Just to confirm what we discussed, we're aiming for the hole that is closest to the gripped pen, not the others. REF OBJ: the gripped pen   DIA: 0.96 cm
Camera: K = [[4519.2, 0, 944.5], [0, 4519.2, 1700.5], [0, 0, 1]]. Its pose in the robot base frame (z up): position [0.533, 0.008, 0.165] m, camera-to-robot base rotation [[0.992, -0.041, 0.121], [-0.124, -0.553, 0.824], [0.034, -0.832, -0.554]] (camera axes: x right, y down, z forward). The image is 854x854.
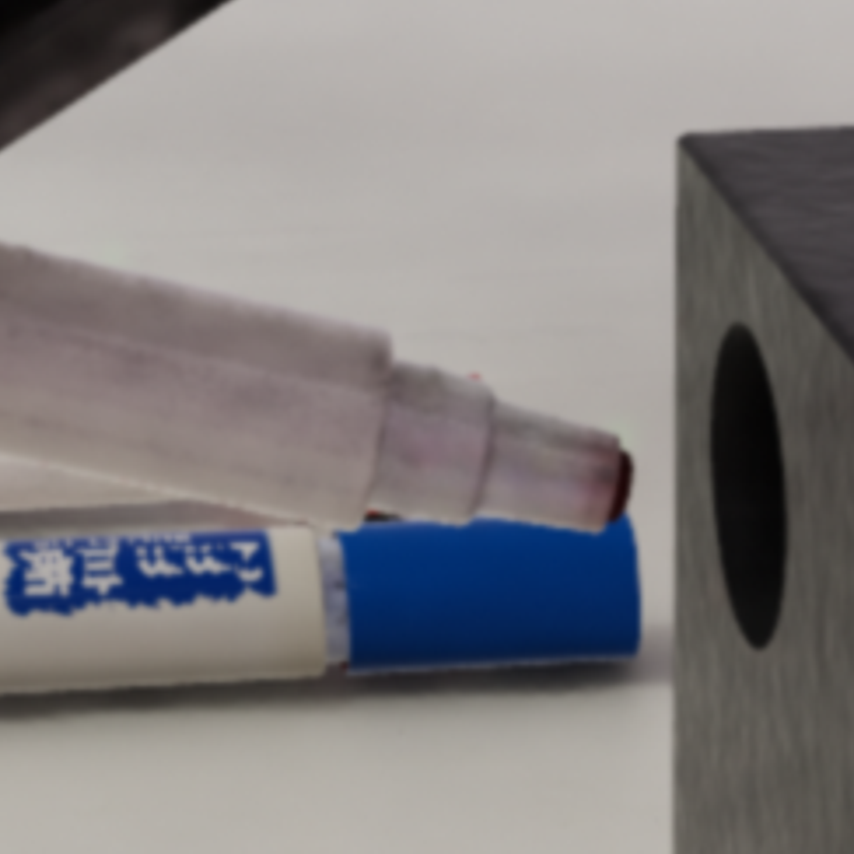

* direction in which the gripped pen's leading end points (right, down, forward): [0.95, 0.14, 0.26]
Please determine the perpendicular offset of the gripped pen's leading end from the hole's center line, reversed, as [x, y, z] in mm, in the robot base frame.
[0.1, -0.6, -0.1]
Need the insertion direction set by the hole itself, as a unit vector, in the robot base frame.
[0.99, 0.15, 0.00]
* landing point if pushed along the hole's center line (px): [744, 481]
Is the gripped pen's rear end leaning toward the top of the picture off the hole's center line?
yes
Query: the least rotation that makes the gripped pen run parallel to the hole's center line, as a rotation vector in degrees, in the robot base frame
[2, -13, 8]
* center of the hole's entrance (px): [747, 487]
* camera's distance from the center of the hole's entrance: 22.8 cm
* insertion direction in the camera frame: [0.96, -0.12, 0.25]
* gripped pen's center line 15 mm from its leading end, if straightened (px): [321, 507]
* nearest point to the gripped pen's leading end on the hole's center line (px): [631, 494]
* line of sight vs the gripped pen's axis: 81°
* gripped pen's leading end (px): [629, 488]
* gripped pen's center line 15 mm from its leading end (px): [322, 420]
